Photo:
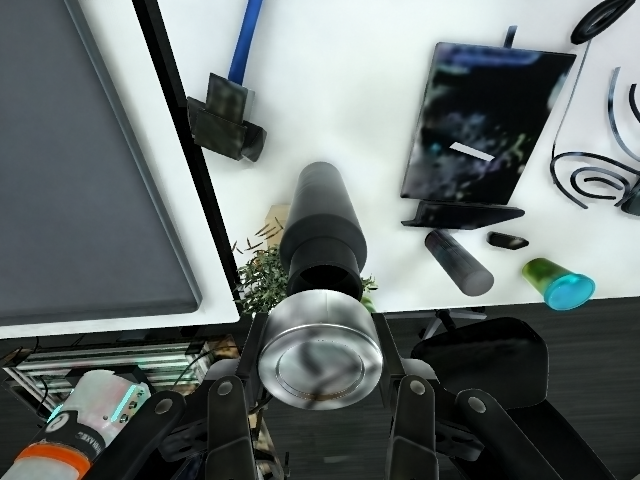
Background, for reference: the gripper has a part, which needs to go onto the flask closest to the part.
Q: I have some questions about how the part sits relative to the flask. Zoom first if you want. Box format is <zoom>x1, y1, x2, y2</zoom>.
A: <zoom>220, 210, 420, 410</zoom>
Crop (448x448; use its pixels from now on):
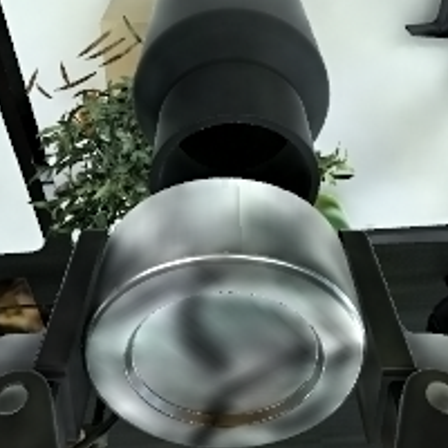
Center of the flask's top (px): (234, 186)
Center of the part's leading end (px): (223, 275)
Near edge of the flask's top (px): (233, 113)
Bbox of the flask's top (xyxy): [149, 114, 321, 247]
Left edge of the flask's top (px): (148, 188)
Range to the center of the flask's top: 15.7 cm
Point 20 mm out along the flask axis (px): (236, 239)
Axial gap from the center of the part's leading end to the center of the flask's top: 31.2 mm
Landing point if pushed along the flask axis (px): (223, 186)
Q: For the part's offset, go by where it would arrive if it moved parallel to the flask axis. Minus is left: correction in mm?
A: 3.3 mm
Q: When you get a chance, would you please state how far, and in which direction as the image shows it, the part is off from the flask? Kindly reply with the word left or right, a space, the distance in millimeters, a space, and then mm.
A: left 3.3 mm
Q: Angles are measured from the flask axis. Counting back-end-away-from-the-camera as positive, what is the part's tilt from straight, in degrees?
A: -3 degrees
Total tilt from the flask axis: 3°
